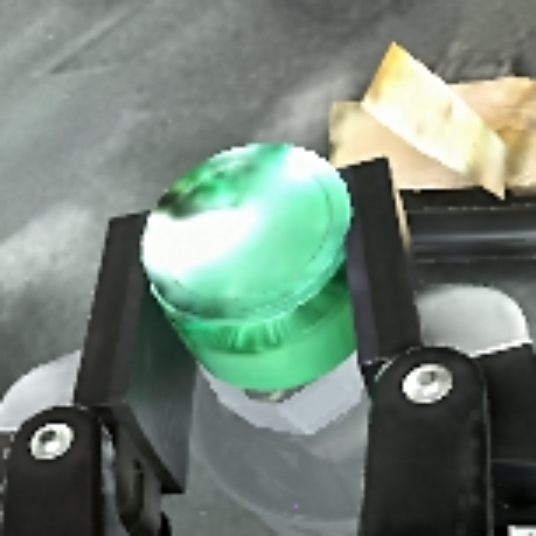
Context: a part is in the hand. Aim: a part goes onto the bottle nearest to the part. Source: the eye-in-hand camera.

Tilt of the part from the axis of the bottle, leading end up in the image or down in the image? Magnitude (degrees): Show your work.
Leading end at [280, 302]
10 mm back along its center line: [261, 265]
If it were straight, that would be at [259, 278]
The difference has a component of 13.1 px up in the image
At about 6.4 px/mm, that's 13.1 / 6.4 = 2.0 mm
Its rear end leans asin(2.0 / 10) = 12° that way, so its leading end points down in the image
Answer: 12° down

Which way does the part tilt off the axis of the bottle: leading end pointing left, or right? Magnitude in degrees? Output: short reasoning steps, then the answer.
Leading end at [280, 302]
10 mm back along its center line: [261, 265]
If it were straight, that would be at [259, 278]
The difference has a component of 2.6 px right
At about 6.84 px/mm, that's 2.6 / 6.84 = 0.4 mm
Its rear end leans asin(0.4 / 10) = 2° that way, so its leading end points left
Answer: 2° left

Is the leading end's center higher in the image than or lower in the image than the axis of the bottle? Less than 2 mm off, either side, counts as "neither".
higher

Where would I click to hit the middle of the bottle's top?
[269, 338]

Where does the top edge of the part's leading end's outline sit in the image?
[283, 222]

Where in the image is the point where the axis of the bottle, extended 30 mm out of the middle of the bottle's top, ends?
[197, 268]

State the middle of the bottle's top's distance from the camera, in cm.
15.2 cm

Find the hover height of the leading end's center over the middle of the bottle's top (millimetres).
7.9

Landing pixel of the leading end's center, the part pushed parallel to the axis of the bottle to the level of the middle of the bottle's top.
[296, 319]
